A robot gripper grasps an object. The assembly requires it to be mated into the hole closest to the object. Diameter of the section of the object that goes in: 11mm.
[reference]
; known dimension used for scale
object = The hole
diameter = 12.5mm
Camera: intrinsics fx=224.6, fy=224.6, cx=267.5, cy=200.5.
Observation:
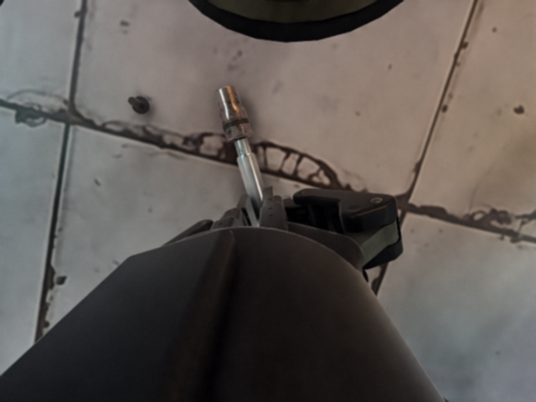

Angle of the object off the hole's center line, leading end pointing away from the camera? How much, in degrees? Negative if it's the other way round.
4

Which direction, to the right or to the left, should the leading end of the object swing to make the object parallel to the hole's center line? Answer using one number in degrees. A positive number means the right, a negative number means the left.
-1

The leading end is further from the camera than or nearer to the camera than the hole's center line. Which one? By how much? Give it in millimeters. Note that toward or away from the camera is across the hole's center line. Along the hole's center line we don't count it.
Unclear from this view: probably between 8.0 mm nearer and 13.0 mm further. I'd look again from closer, or from another side.

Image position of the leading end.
(240, 141)

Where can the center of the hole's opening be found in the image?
(240, 138)

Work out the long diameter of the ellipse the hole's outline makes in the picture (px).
15 px

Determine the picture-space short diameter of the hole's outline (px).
2 px

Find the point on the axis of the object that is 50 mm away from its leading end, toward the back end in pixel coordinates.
(259, 200)

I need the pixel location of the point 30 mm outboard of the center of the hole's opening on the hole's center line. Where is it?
(251, 174)

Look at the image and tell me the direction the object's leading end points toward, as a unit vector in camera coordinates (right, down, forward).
[-0.29, -0.95, -0.06]

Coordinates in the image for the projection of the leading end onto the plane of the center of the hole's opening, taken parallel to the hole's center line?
(239, 138)
